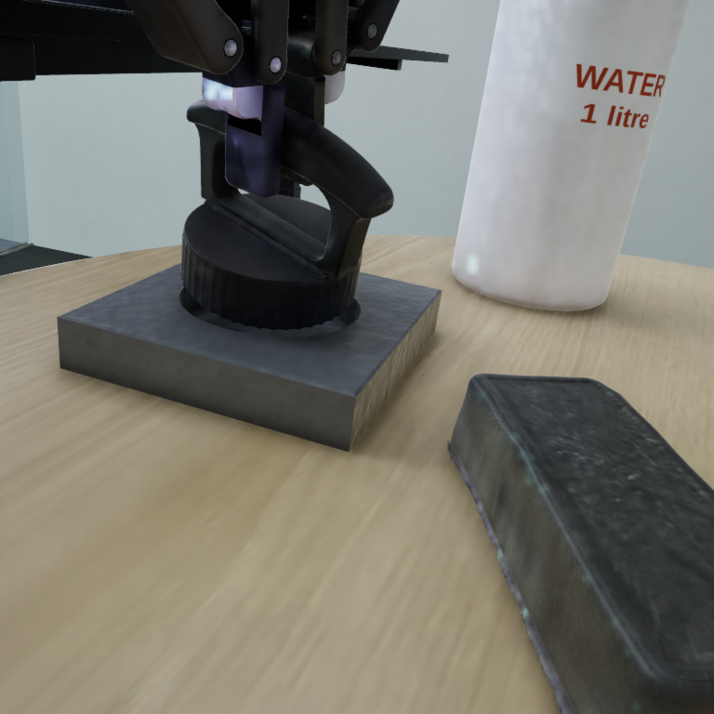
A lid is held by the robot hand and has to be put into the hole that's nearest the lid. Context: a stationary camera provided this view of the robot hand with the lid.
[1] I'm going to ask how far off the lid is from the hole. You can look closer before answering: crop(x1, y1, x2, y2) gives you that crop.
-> crop(100, 70, 420, 390)
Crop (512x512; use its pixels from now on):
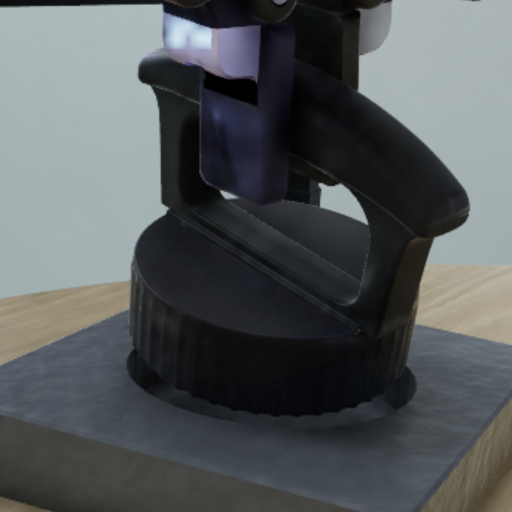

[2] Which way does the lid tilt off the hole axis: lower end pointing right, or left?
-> left

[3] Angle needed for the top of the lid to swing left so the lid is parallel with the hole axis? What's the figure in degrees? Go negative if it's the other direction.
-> 2

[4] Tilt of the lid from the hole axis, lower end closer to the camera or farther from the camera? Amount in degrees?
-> farther, 13°
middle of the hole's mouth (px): (274, 369)
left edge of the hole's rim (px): (127, 357)
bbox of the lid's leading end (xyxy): [129, 267, 406, 418]
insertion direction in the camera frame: [-0.12, 0.90, 0.41]
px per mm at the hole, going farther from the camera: 1.4
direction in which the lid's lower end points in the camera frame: [-0.16, 0.78, 0.61]
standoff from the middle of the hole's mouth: 9.1 mm
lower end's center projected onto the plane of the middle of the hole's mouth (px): (268, 370)
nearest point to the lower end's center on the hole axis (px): (276, 335)
